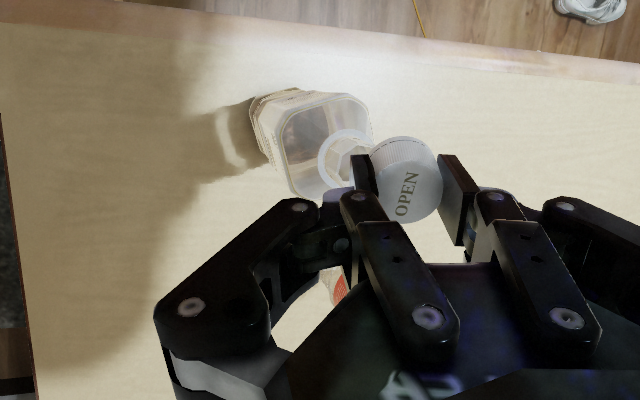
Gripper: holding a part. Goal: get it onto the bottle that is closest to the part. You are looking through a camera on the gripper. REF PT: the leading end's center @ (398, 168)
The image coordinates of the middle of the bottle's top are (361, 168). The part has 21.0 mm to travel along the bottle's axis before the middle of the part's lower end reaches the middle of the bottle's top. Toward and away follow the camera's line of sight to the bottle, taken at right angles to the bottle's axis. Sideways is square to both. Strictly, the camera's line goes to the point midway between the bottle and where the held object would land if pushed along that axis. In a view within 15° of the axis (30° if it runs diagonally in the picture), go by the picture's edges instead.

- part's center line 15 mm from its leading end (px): (404, 186)
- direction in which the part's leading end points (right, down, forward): [0.02, -0.53, 0.84]
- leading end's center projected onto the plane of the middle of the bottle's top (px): (379, 159)
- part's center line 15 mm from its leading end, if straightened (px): (415, 176)
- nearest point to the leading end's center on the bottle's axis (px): (378, 178)

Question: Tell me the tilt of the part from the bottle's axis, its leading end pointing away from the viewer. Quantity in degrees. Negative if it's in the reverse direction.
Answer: 7

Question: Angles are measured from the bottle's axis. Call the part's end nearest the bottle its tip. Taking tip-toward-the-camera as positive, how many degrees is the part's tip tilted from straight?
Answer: -7 degrees

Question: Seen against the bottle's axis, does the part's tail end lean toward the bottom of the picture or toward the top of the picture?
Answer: down

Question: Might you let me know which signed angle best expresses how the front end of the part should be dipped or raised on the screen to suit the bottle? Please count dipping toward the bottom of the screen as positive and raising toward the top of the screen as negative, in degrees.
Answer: +21°

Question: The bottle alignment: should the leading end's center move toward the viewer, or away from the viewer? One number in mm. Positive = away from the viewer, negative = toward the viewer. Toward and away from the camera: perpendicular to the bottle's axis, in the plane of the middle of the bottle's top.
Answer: -6.5

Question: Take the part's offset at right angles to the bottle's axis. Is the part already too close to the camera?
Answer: No

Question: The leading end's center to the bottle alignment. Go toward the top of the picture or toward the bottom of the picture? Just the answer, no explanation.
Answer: down

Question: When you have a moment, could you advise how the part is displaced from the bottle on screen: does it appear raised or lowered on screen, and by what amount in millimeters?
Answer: Raised, 7.8 mm
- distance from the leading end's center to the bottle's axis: 10.2 mm
